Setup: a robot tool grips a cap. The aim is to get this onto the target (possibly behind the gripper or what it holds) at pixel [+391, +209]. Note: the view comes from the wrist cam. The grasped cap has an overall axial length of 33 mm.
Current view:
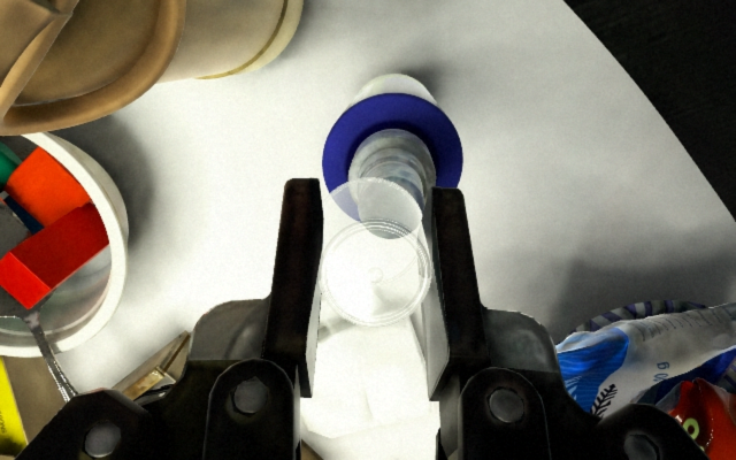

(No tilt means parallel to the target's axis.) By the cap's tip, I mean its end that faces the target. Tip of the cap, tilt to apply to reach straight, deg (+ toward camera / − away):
7°
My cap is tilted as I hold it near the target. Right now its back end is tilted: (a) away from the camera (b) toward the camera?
b
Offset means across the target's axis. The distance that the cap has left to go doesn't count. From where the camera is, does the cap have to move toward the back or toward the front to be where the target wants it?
front
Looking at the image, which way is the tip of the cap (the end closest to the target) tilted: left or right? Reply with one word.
left
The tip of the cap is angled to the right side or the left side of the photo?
It is angled to the left side.
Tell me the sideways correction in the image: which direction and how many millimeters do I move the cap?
Right, 5 mm
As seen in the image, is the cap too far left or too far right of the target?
Too far left
